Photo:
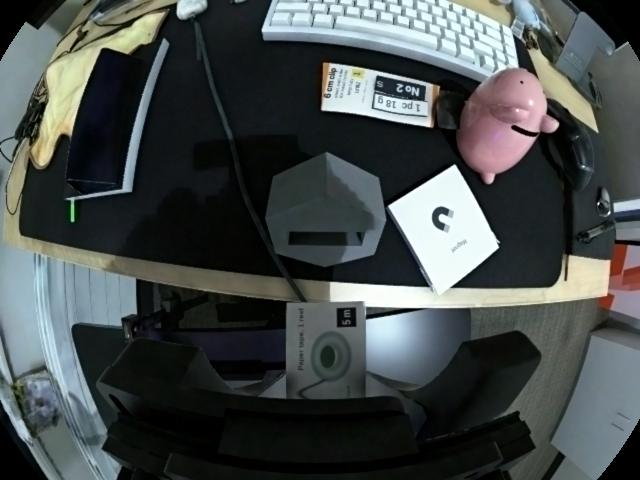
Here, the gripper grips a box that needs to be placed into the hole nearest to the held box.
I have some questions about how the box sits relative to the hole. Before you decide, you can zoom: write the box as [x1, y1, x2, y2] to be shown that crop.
[160, 180, 430, 450]
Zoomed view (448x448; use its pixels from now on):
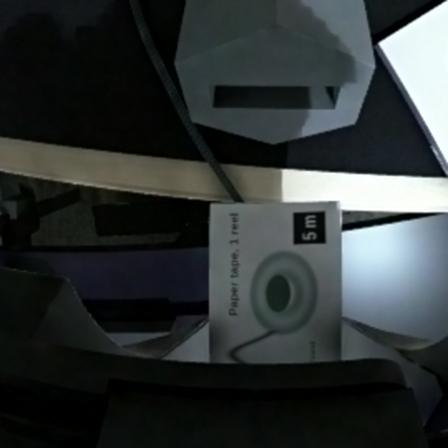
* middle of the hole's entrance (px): (274, 97)
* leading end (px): (275, 203)
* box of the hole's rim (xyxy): [208, 84, 341, 109]
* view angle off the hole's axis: 57 degrees
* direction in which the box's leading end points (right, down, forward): [0.00, -0.94, 0.34]
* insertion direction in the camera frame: [0.02, -0.84, 0.54]
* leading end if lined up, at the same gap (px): (273, 186)
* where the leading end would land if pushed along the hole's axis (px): (275, 121)
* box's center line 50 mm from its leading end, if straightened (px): (273, 334)

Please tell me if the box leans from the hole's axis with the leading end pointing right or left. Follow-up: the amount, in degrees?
left, 1 degree

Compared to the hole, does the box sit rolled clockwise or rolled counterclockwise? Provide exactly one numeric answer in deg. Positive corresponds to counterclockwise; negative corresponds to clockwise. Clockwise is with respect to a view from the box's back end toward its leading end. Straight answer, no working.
2

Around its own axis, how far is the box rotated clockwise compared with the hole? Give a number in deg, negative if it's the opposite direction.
-2

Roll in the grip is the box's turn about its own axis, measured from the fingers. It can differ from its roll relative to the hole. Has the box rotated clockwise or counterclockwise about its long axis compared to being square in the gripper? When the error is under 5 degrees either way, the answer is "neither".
neither

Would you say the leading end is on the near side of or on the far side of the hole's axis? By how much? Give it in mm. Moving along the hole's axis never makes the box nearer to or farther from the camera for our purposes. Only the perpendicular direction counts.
far side, 18.8 mm

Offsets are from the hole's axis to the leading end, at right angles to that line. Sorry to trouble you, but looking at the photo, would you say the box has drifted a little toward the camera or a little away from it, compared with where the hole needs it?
away

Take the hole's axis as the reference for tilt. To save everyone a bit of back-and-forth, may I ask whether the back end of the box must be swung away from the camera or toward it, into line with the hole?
Toward
